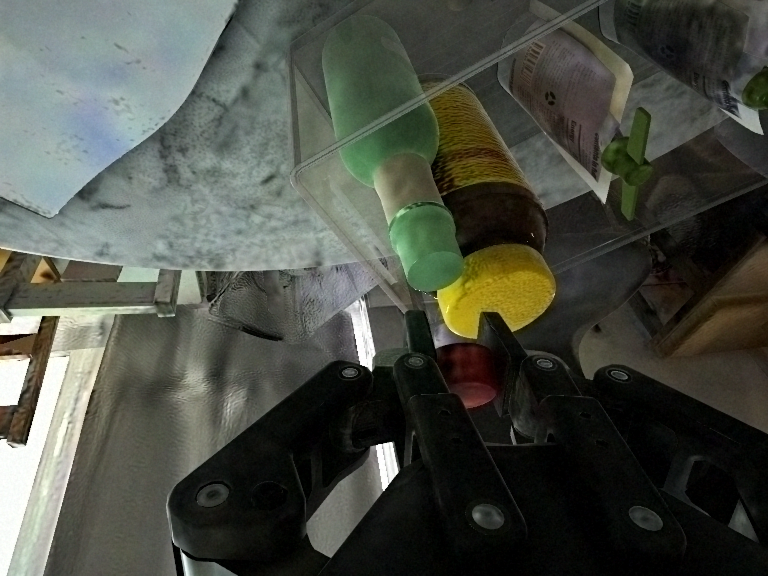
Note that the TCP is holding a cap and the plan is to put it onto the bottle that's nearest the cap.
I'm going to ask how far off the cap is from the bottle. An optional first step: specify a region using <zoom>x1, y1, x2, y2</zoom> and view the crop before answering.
<zoom>350, 190, 580, 420</zoom>
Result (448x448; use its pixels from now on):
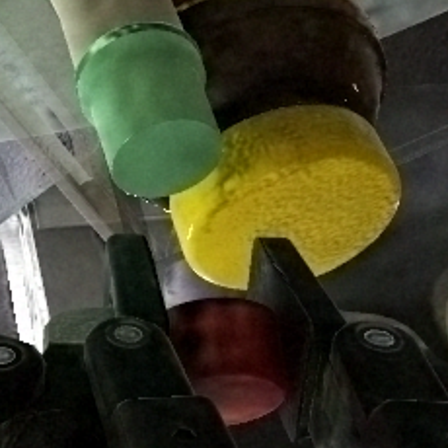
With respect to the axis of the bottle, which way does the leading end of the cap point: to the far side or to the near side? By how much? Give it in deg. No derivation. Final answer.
near side, 1°
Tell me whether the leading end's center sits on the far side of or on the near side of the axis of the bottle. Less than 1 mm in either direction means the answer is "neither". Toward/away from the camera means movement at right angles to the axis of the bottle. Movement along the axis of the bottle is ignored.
far side
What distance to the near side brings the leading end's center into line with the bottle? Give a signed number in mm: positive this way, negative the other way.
11.5
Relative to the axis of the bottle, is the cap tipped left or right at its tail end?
left
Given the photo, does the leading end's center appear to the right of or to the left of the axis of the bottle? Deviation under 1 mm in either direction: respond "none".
left
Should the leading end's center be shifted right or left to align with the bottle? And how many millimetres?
right, 2.7 mm
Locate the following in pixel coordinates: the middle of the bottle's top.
(167, 160)
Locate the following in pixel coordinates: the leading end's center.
(209, 330)
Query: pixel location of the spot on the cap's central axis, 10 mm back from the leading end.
(216, 383)
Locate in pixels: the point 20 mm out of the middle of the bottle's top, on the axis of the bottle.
(196, 245)
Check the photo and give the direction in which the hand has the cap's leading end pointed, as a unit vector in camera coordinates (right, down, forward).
[-0.03, -0.80, 0.60]
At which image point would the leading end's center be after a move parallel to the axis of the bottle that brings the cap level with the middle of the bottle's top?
(166, 200)
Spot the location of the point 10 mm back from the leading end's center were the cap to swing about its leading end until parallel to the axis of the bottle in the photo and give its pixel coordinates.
(225, 380)
